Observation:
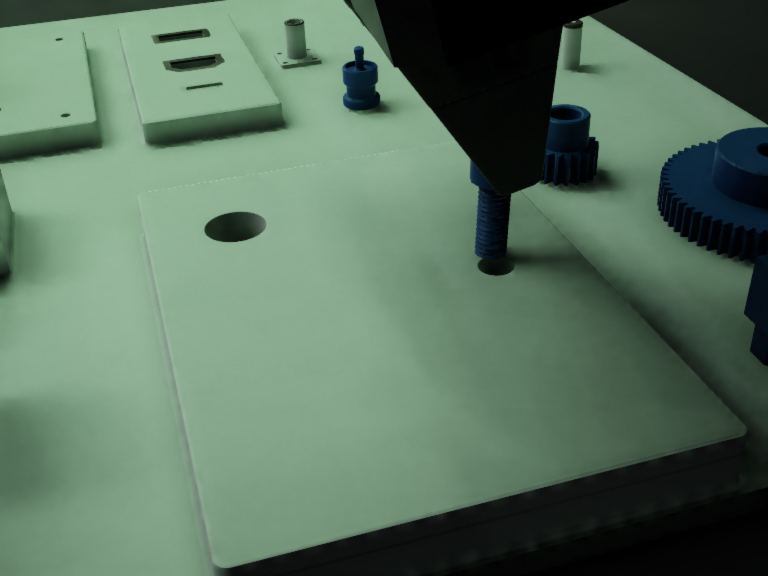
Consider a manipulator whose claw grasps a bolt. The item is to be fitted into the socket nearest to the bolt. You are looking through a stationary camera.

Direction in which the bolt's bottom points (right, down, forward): [0.00, 0.84, 0.54]
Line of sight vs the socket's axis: 58.5 degrees
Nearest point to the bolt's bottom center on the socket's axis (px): (496, 261)
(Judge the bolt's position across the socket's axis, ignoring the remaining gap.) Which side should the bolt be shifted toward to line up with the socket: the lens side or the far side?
the lens side
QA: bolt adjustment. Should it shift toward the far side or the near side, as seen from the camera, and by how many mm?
Near side, 4.9 mm
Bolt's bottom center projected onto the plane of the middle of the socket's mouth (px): (490, 255)
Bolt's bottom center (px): (490, 251)
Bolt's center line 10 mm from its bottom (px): (492, 216)
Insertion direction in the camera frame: [0.04, 0.84, 0.54]
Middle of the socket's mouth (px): (496, 265)
